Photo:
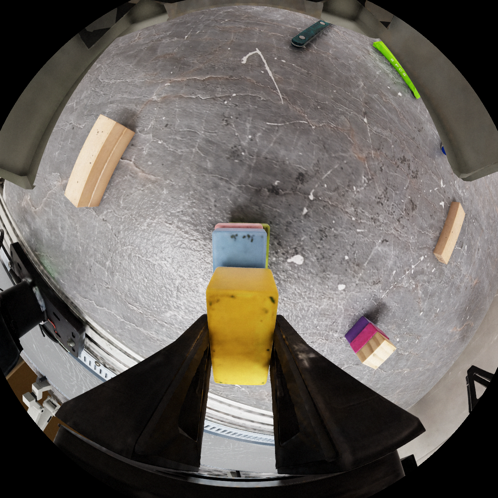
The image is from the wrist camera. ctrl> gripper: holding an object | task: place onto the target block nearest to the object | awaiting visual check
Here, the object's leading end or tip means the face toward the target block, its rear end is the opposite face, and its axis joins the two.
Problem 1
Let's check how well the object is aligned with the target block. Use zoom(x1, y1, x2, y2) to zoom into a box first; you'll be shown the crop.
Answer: zoom(120, 160, 330, 370)
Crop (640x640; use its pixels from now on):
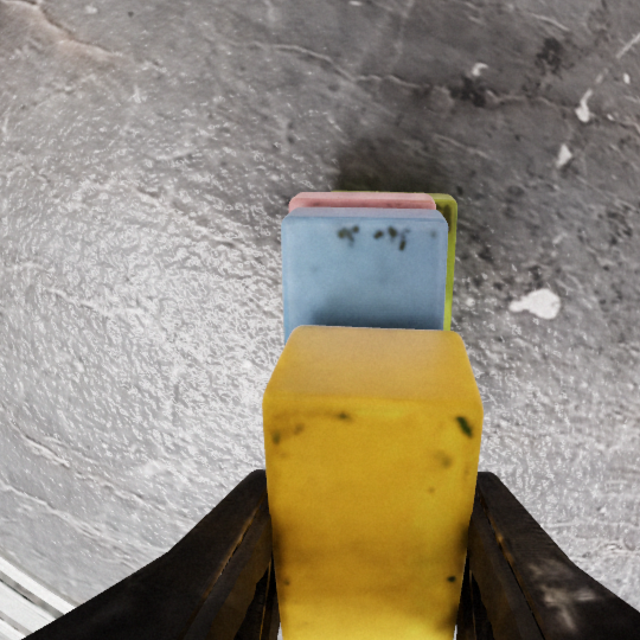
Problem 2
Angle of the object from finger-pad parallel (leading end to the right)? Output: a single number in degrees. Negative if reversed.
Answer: 0
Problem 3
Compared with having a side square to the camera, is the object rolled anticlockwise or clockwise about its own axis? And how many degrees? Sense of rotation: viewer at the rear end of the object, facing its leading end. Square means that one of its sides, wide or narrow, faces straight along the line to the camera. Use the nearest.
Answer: 1° anticlockwise
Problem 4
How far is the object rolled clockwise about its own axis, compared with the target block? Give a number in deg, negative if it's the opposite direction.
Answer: +1
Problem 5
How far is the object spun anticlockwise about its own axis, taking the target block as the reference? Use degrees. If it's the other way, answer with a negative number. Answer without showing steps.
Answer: -1
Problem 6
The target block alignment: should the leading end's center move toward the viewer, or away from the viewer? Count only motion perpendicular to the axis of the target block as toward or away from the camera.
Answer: Toward
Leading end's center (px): [372, 470]
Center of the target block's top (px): [362, 384]
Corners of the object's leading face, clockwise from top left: [294, 321], [461, 327], [436, 581], [303, 576]
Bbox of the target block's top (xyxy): [278, 215, 450, 518]
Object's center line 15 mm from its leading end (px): [370, 518]
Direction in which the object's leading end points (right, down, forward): [-0.01, -0.23, 0.97]
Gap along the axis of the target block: 3.4 mm
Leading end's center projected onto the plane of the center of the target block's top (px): [373, 461]
